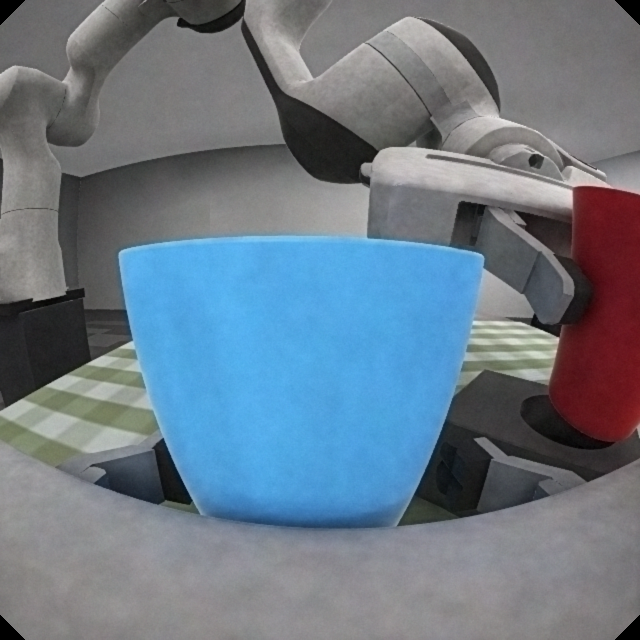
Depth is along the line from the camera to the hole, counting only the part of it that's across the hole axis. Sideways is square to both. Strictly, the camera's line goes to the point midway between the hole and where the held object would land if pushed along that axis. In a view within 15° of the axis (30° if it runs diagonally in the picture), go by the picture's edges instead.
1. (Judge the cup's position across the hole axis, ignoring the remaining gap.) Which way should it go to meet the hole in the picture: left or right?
Left

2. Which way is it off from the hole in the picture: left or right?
Right

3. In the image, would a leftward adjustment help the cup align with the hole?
Yes

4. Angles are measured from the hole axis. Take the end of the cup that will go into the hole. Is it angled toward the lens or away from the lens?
Away from the lens

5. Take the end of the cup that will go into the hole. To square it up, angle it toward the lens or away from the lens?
Toward the lens

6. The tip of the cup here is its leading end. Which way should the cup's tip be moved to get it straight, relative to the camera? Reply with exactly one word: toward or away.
toward

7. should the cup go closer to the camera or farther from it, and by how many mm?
farther from the camera, 7 mm

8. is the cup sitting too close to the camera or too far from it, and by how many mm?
too close to the camera, 7 mm

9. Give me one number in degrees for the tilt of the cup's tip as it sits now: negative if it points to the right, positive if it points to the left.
+10°

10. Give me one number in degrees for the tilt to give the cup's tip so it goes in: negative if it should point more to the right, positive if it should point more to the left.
-10°

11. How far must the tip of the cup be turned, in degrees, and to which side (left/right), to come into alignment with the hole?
10 degrees, right
